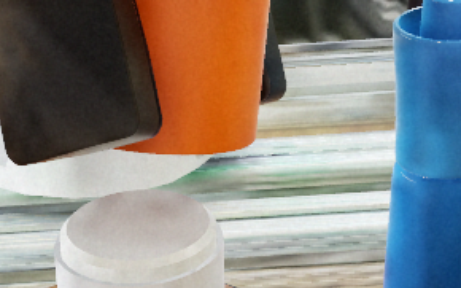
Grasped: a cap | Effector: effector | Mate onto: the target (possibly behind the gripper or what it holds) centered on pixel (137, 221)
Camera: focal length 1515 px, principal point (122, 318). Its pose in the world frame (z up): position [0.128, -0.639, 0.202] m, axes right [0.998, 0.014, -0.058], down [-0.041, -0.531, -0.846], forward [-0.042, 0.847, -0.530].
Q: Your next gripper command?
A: Tilt the cap's tail end 7 degrees to the left and 13 degrees toward the viewer, pivoting on its leading end. Move the cap 3.6 mm to the left and 2.4 mm toward the viewer. Then guide it straight on.
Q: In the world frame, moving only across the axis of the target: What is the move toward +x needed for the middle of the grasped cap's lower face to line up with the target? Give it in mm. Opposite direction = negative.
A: -3.6
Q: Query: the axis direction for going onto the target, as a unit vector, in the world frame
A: [0.00, 0.00, -1.00]
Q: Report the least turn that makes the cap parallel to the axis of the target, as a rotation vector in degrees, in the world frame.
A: [13, -7, 0]
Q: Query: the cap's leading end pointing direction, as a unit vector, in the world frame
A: [-0.12, -0.23, -0.97]
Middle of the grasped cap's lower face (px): (158, 133)
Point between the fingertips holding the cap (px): (155, 133)
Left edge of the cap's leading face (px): (60, 126)
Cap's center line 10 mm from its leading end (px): (163, 62)
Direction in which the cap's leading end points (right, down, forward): [-0.06, 0.94, 0.33]
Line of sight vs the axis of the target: 62 degrees
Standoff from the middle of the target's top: 12.7 mm
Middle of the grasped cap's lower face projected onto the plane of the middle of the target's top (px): (162, 212)
